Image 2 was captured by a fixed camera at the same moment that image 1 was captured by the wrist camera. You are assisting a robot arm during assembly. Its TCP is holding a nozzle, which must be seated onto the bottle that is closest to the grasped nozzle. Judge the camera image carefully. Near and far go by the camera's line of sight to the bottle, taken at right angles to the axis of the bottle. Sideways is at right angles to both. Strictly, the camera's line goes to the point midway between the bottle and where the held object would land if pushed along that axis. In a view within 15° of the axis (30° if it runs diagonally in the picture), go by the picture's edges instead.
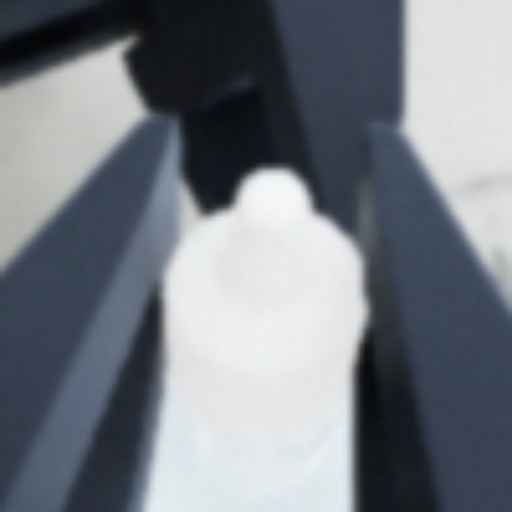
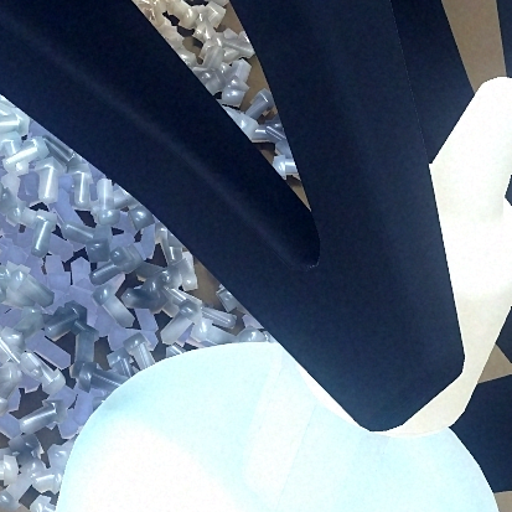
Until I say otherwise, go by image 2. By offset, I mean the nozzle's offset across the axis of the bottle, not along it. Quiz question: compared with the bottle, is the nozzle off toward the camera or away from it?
Toward it

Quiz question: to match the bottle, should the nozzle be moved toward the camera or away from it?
Away from it

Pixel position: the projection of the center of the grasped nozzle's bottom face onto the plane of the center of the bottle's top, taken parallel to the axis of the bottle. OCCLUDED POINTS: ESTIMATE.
(377, 379)

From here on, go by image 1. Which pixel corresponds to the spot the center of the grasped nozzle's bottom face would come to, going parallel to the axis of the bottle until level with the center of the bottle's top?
(258, 367)

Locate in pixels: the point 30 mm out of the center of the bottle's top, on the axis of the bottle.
(324, 276)

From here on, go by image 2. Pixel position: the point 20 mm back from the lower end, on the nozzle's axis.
(455, 222)

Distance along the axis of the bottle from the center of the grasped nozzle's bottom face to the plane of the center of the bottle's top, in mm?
2 mm

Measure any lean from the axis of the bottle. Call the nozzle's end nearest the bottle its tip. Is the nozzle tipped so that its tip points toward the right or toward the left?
Its tip points toward the left.

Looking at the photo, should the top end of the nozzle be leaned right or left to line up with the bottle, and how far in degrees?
Left, 4°

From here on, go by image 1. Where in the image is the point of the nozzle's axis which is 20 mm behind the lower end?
(260, 279)

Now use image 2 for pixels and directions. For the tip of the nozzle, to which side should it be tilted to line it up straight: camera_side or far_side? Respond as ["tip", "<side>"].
["tip", "far_side"]

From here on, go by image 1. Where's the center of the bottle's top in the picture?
(276, 398)

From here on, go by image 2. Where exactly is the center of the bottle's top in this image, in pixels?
(346, 361)

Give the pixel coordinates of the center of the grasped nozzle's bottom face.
(382, 367)

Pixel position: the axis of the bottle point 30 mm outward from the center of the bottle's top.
(426, 147)

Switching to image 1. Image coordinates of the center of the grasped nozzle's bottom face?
(261, 361)
